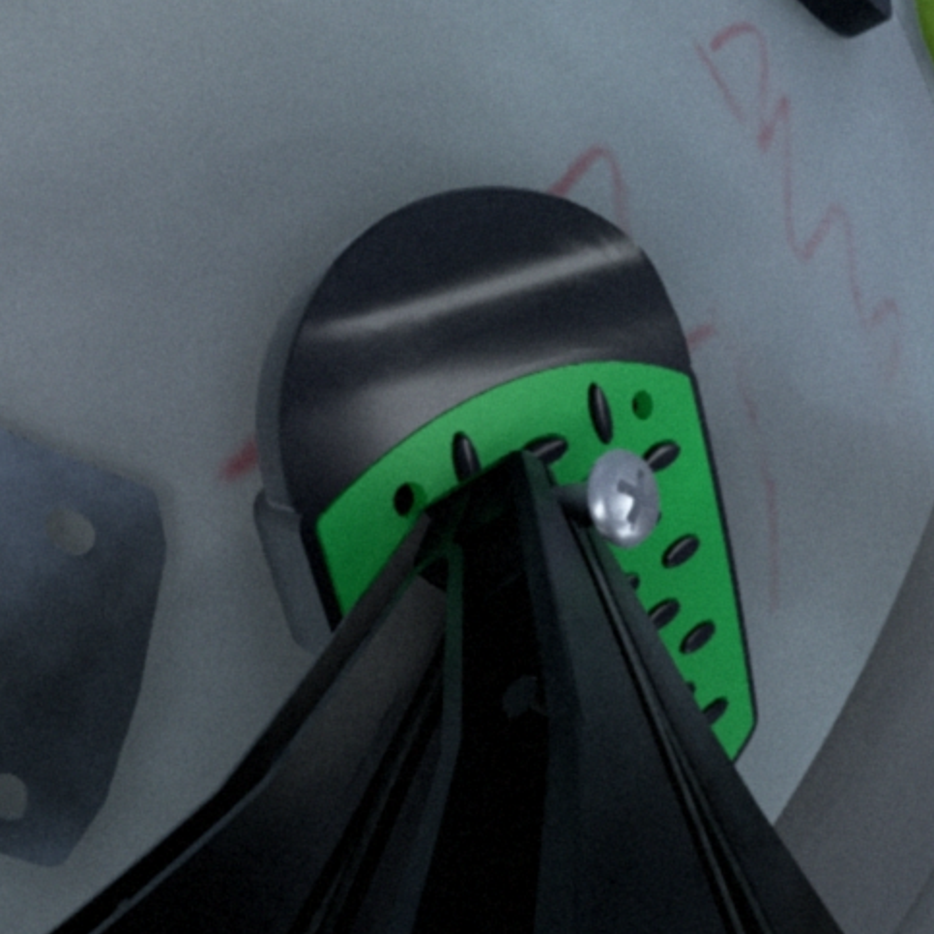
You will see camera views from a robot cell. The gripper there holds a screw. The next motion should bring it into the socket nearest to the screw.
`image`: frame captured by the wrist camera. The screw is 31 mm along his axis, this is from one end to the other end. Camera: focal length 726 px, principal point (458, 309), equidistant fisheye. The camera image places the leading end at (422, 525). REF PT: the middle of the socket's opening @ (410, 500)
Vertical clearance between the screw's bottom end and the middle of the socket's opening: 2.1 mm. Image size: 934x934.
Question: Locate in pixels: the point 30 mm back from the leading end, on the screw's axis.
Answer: (628, 497)
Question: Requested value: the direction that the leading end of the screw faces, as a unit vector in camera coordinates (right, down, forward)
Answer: [-0.57, 0.30, 0.76]
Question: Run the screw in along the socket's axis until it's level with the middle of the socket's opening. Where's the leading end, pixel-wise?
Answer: (413, 523)
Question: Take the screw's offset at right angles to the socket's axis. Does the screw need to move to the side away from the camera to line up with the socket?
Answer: No
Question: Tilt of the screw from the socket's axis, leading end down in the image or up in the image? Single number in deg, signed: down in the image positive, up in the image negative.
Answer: 9
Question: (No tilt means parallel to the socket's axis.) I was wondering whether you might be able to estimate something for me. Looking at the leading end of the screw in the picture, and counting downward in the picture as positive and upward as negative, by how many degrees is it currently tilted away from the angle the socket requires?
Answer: +9°
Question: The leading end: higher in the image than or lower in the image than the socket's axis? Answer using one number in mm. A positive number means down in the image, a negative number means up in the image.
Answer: 2.4
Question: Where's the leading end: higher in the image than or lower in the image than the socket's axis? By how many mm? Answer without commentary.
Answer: Lower, 2.4 mm
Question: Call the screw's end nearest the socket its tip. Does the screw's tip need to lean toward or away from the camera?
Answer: It needs to lean away from the camera.
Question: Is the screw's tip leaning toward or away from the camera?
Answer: It's leaning toward the camera.
